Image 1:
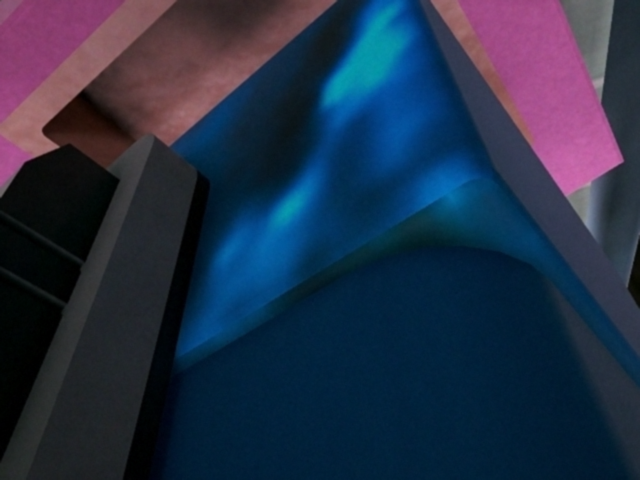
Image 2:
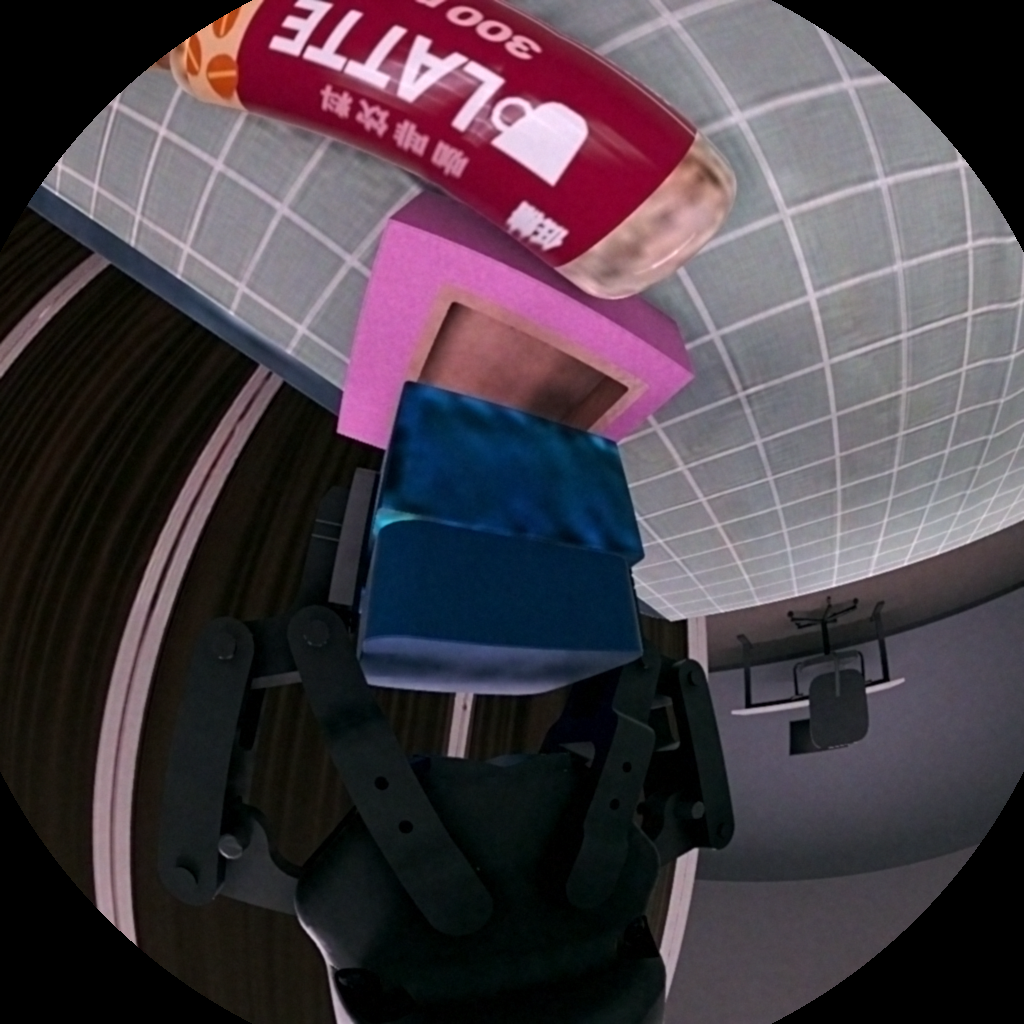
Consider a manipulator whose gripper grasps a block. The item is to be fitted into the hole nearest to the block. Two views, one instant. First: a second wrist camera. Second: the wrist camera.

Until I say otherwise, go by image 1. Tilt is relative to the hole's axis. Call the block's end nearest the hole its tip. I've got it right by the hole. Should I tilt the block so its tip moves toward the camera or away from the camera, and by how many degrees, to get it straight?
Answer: Tip toward the camera, 3.2°
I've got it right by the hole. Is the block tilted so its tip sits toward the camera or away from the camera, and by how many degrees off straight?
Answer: Tip away from the camera, 3.2°
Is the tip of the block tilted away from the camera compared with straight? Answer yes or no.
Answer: yes
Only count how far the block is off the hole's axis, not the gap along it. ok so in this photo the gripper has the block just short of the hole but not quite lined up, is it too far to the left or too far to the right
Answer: too far to the right
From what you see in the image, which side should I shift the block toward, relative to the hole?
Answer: The left
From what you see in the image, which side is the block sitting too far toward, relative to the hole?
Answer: The right
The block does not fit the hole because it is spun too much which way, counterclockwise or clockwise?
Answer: counterclockwise
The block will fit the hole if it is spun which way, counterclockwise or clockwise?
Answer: clockwise
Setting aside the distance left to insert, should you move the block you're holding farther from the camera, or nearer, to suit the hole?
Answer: Nearer
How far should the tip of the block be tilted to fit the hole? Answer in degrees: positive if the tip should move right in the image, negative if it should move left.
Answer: -8.6°
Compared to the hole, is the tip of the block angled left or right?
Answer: Right.
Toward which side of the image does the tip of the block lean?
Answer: Right
